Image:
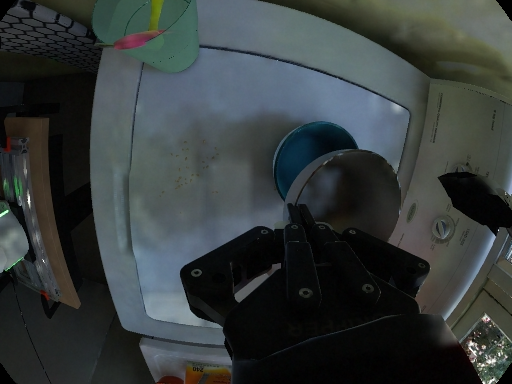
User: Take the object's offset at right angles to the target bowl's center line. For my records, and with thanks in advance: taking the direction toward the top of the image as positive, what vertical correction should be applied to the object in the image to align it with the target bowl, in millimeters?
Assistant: +23.1 mm
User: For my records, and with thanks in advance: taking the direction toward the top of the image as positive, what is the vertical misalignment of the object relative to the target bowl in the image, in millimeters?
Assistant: -23.1 mm
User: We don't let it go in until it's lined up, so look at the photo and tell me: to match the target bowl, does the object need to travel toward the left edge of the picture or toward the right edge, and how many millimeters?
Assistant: Toward the right edge, 5.4 mm
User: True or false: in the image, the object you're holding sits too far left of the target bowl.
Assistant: True
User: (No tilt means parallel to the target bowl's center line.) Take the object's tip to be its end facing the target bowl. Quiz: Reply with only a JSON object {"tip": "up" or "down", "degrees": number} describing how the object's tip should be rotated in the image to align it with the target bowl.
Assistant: {"tip": "up", "degrees": 4}
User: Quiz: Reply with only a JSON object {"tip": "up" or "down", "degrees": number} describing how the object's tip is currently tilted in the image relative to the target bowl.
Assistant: {"tip": "down", "degrees": 4}
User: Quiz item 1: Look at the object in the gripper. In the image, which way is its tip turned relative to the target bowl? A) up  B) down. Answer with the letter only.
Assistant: B
